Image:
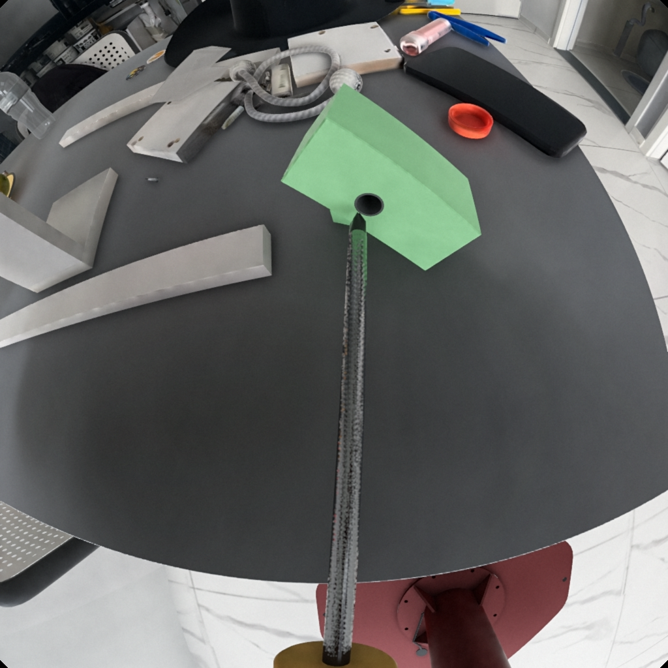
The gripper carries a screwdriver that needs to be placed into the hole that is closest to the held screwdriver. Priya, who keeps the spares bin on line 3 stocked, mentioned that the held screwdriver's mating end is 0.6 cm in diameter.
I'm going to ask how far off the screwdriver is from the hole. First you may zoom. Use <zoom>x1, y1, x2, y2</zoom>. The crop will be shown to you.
<zoom>310, 180, 410, 280</zoom>
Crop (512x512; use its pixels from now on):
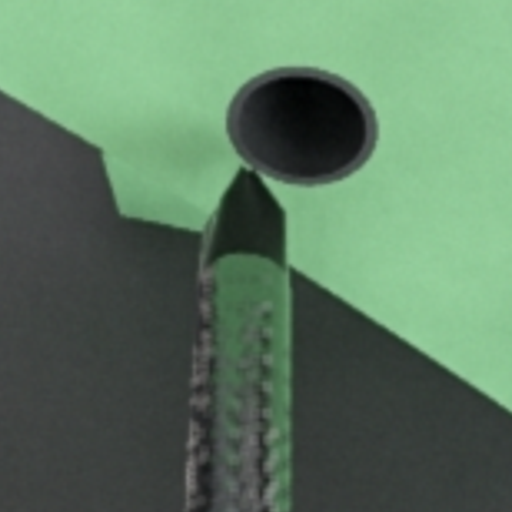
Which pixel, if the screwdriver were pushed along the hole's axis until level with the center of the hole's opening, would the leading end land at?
[249, 149]
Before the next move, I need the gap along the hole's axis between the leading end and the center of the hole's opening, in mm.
2.7 mm
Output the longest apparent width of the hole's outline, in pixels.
130 px
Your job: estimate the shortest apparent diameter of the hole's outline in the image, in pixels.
100 px
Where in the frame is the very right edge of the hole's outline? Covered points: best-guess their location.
[366, 138]
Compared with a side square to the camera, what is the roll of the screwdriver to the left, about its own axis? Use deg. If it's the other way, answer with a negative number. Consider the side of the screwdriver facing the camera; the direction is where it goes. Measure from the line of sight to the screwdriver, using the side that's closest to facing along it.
-23
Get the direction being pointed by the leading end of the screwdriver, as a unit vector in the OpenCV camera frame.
[0.06, -0.86, 0.50]
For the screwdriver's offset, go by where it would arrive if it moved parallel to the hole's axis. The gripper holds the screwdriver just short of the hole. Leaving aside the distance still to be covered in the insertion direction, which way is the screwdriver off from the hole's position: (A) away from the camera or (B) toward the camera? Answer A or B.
A
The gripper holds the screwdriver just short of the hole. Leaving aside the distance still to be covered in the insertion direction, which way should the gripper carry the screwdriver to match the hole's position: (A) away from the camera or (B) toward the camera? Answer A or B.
B
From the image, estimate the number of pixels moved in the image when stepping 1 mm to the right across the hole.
14.4
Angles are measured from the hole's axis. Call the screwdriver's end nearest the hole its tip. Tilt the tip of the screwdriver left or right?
Right
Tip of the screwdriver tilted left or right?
Left
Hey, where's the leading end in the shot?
[245, 173]
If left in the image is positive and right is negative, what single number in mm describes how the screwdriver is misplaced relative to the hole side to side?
+3.4 mm
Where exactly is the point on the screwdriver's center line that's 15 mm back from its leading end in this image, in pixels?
[242, 320]
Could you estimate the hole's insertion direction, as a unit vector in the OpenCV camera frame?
[0.16, -0.86, 0.48]
